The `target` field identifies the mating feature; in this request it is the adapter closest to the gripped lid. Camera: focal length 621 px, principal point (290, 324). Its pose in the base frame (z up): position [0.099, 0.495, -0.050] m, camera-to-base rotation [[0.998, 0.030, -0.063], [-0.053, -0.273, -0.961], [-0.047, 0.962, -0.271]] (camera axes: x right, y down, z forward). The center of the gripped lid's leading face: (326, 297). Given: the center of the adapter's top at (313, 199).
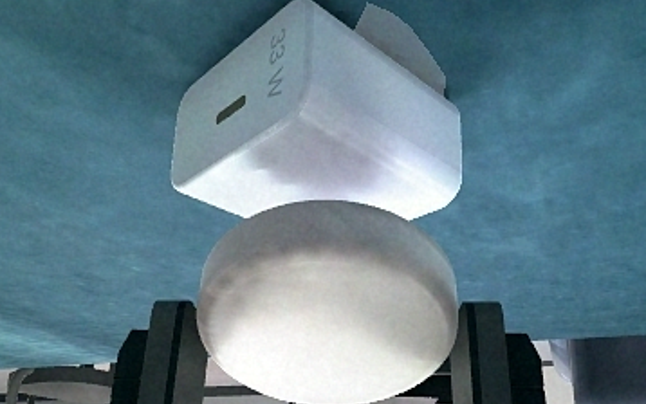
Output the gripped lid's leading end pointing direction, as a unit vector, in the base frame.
[0.00, -0.40, -0.92]

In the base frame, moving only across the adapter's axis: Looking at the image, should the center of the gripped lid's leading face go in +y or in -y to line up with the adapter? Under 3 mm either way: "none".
-y

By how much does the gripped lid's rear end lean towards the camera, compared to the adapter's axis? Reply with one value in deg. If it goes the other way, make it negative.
+24

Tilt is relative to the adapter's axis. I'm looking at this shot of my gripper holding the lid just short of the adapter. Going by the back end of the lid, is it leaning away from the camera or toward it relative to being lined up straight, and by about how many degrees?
Toward the camera, 24°

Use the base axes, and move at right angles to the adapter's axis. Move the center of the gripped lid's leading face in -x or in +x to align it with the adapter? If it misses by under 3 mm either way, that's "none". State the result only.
-x

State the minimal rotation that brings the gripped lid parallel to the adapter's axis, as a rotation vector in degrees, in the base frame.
[24, 0, 0]

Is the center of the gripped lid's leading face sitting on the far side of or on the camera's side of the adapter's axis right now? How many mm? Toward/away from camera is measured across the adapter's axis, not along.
5.2 mm to the camera's side

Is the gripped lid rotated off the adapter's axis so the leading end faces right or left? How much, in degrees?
1° right
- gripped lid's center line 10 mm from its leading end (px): (325, 332)
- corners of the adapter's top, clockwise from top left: (172, 193), (293, 115), (454, 205), (325, 253)
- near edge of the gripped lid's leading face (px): (332, 198)
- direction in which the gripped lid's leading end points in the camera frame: [0.07, -0.77, 0.63]
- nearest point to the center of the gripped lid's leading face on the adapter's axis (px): (308, 304)
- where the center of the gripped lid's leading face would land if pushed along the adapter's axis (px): (330, 189)
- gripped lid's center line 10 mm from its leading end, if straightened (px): (325, 341)
